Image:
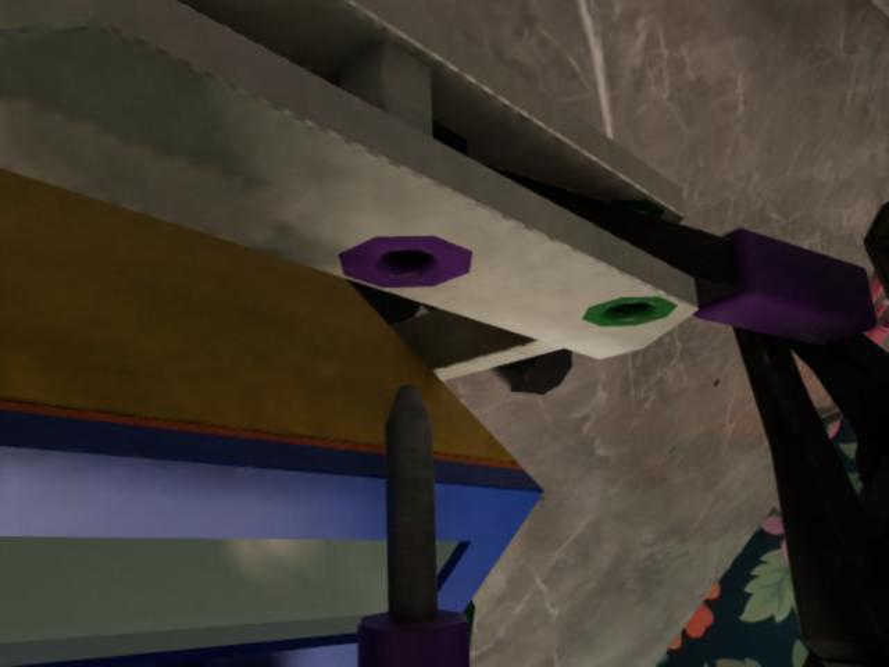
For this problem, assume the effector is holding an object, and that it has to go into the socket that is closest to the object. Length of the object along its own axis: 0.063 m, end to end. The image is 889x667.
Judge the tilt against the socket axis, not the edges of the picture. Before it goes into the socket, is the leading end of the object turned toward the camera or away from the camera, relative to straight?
toward
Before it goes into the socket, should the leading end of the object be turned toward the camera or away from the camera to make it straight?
away
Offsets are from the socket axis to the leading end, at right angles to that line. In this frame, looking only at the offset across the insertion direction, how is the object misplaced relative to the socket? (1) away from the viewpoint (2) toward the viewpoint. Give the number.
1
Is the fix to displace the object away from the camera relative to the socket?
No
